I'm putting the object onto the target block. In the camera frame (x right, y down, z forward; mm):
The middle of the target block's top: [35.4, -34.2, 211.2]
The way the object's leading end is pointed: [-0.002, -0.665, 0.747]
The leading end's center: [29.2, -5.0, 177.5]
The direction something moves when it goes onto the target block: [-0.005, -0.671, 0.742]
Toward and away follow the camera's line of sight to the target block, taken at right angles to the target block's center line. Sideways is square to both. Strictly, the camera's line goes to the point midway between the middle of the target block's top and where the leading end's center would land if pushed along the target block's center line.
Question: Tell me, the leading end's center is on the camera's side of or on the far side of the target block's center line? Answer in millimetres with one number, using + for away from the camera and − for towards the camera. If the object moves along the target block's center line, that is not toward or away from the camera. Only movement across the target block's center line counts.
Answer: -2.7
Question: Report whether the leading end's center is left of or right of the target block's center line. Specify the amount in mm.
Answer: Left, 5.9 mm
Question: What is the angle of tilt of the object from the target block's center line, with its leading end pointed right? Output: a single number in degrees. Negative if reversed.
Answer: 0.0
